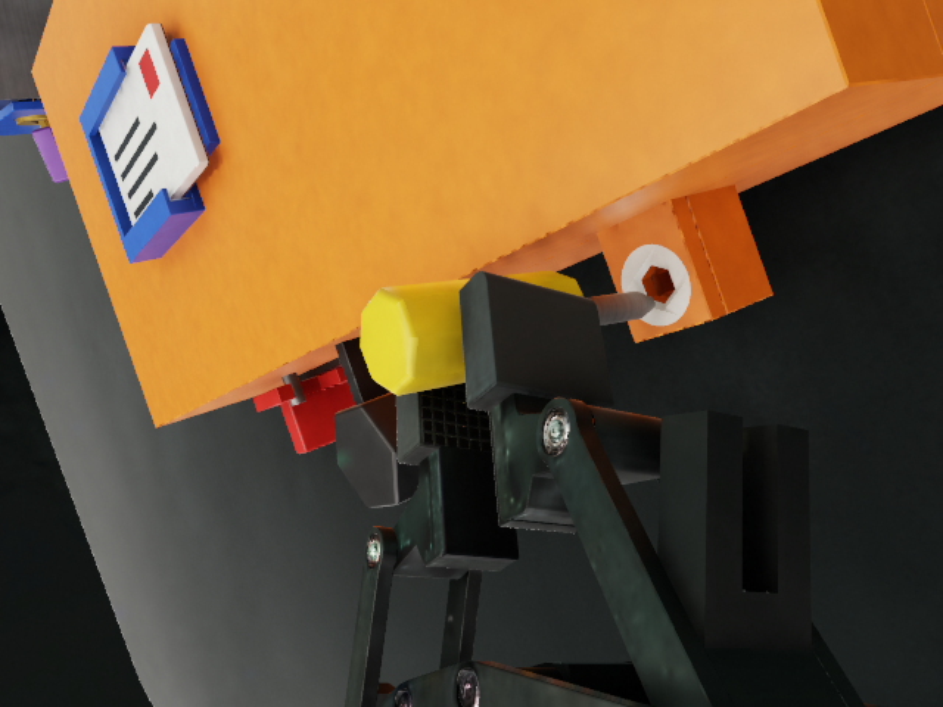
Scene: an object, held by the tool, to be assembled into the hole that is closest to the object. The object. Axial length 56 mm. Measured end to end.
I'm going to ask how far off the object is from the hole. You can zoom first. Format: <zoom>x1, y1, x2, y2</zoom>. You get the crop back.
<zoom>550, 230, 700, 380</zoom>
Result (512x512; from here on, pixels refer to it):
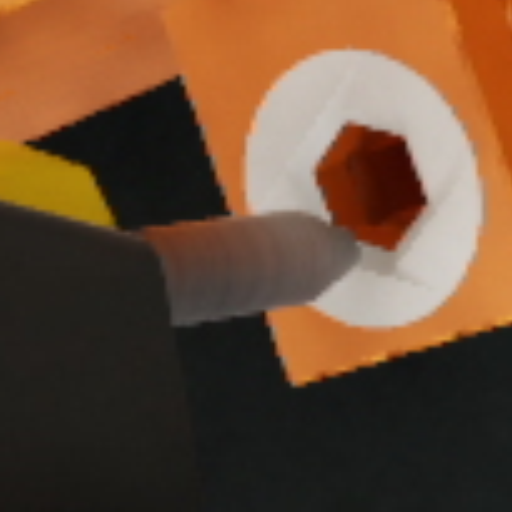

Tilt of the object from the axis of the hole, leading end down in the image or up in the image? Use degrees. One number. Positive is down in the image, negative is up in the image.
8

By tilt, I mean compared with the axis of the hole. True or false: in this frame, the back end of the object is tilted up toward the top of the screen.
True

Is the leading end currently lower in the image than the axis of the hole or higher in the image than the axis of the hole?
lower
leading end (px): (345, 249)
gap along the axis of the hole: 2.0 mm
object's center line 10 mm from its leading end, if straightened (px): (226, 293)
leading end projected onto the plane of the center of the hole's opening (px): (368, 241)
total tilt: 8 deg
